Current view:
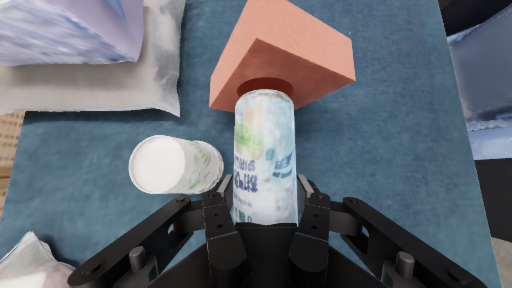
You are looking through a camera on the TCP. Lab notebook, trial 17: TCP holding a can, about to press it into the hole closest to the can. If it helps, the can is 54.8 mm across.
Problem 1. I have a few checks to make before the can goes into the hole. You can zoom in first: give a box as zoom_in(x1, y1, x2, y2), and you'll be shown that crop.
zoom_in(60, 8, 340, 288)
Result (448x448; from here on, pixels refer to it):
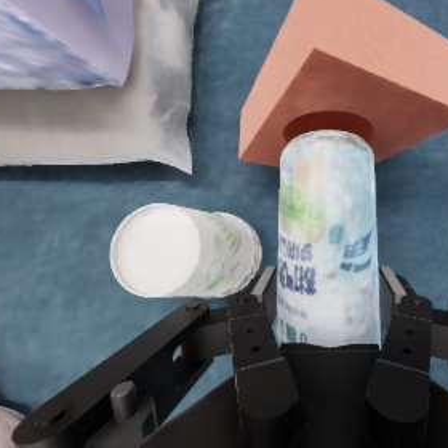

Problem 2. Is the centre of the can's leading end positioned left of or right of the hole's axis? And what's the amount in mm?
1.0 mm left

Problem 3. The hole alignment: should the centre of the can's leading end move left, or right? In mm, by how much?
1.0 mm right

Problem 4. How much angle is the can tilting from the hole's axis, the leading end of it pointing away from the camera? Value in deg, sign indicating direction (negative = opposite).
0

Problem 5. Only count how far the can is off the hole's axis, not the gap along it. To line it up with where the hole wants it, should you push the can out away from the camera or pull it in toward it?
Push out

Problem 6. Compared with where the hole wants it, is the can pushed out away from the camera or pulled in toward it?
Pulled in

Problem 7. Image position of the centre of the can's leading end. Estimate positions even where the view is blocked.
(326, 149)

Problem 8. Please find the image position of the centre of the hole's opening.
(328, 136)

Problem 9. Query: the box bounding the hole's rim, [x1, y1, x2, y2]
[282, 110, 374, 154]

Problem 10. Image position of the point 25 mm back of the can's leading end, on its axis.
(327, 189)

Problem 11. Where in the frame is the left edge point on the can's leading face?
(286, 149)

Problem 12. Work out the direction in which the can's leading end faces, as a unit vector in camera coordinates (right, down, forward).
[0.00, -0.99, 0.17]

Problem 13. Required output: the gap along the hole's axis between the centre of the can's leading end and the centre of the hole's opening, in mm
12.6

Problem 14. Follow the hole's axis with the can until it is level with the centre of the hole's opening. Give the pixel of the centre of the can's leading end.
(326, 129)

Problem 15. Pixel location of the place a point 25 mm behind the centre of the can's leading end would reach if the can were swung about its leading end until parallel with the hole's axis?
(327, 189)
